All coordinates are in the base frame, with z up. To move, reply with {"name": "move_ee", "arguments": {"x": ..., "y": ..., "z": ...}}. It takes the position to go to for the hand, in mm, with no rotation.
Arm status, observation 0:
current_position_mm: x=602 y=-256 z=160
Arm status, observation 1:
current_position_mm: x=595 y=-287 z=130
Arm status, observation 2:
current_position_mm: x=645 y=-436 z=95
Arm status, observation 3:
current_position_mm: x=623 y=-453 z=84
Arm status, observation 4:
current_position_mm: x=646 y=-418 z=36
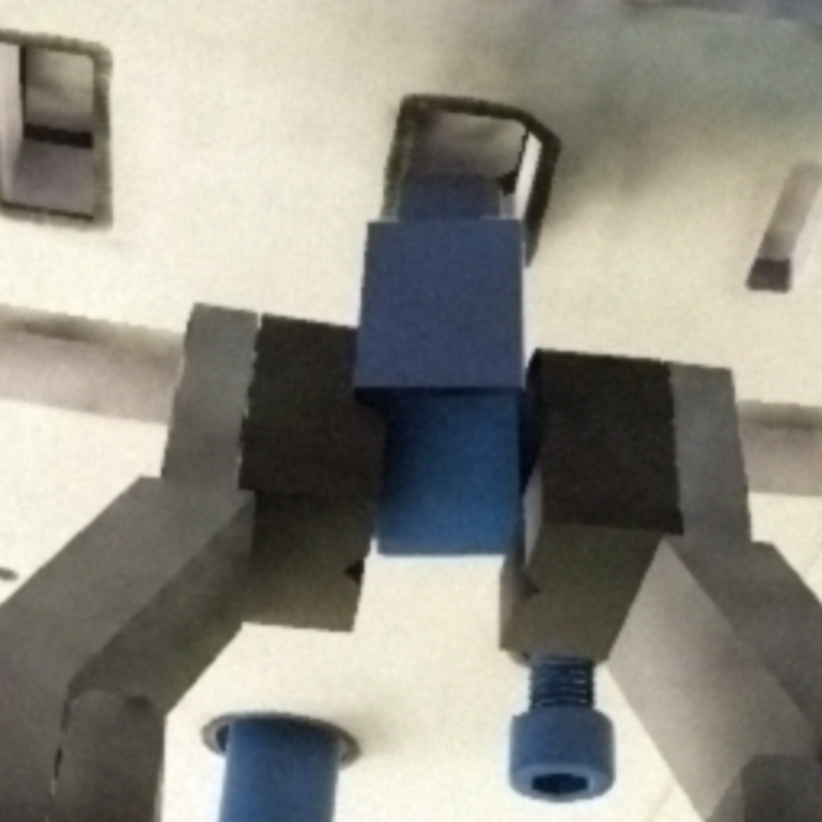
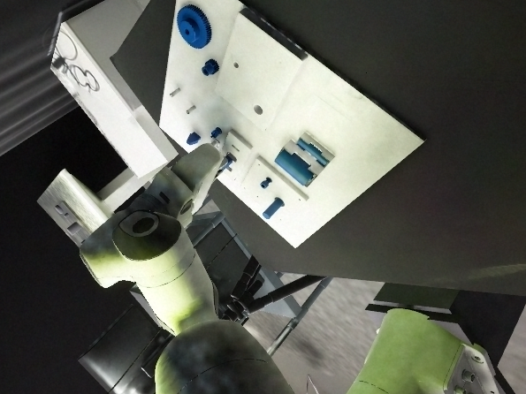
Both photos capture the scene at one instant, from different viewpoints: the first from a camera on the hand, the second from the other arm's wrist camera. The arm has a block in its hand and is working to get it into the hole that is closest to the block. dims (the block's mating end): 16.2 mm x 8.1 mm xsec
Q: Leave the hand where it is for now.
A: {"name": "move_ee", "arguments": {"x": 646, "y": -418, "z": 36}}

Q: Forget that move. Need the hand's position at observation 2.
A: x=645 y=-436 z=95
